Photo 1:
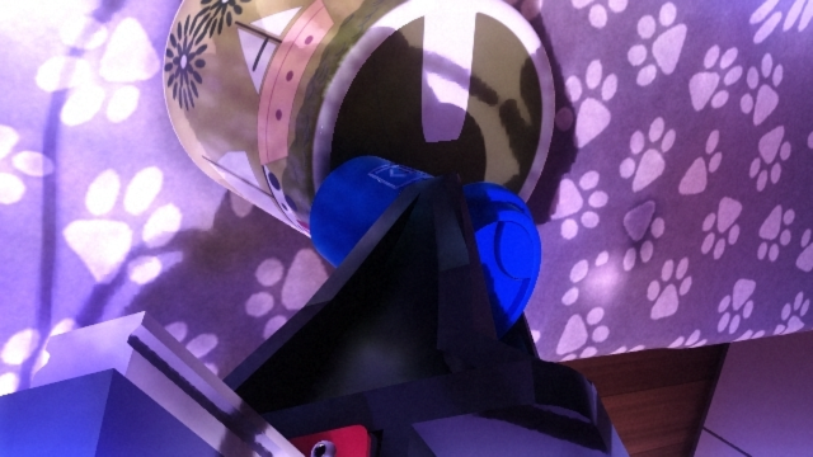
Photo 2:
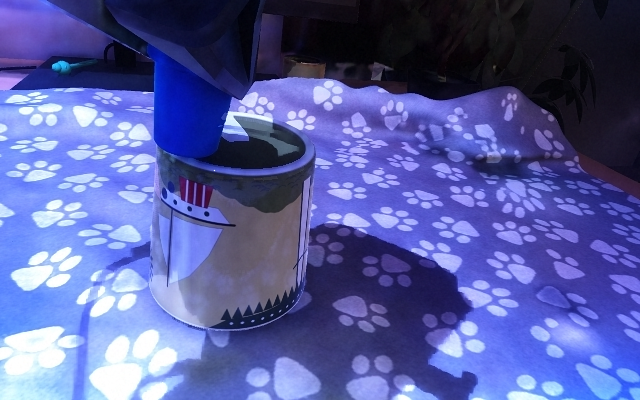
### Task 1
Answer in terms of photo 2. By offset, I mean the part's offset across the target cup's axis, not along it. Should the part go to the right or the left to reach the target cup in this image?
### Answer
The right

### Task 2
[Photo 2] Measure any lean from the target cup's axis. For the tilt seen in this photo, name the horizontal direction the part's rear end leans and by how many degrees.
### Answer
Right, 8°

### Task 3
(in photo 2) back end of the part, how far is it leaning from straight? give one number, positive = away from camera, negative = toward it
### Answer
-2°

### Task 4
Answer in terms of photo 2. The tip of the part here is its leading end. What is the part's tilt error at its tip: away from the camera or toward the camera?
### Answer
The tip is off by 2° away from the camera.

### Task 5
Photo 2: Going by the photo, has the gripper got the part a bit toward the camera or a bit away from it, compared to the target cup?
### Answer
A bit toward the camera, 19.8 mm.

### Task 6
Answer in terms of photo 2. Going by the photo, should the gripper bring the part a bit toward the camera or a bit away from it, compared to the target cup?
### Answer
A bit away from the camera, 19.8 mm.

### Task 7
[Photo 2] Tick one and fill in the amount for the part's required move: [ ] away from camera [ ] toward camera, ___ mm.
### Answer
Away from camera, 19.8 mm
